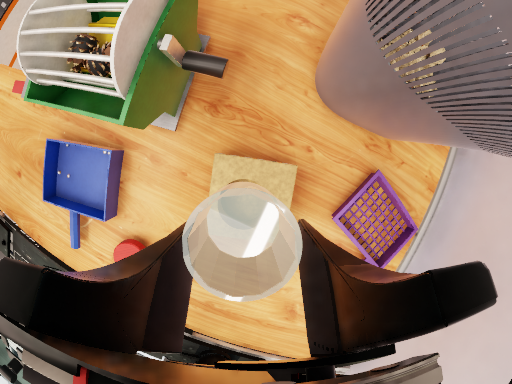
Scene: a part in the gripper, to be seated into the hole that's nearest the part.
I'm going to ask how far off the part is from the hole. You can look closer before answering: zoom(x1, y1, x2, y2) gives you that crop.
zoom(150, 120, 320, 290)
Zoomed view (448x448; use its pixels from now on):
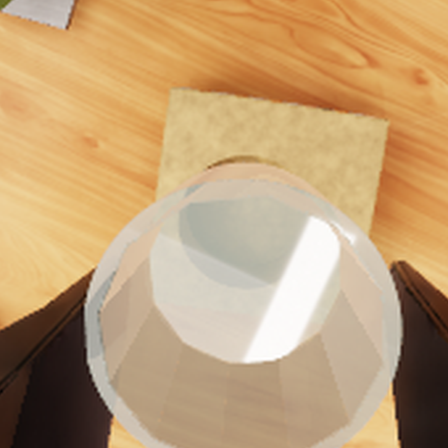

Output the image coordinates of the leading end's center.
(245,266)

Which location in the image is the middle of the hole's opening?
(246,223)

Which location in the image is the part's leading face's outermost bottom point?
(247,363)

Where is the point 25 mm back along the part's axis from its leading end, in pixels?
(244,287)

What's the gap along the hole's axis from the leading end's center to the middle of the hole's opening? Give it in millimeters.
Unclear when looking along the axis: roughly 91 to 121 mm. A side view would help.

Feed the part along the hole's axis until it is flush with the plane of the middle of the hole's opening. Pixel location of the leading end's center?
(245,199)

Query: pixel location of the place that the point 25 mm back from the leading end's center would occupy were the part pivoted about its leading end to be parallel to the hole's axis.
(245,294)

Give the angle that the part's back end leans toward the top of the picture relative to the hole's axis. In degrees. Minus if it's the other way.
+4

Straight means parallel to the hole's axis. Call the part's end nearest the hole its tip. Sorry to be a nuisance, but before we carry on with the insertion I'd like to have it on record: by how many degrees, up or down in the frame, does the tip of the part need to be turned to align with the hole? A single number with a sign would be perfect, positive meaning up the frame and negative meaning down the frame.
+4°

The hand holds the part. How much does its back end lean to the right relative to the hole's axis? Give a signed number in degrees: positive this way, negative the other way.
-1

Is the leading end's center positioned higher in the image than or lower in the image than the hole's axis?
higher
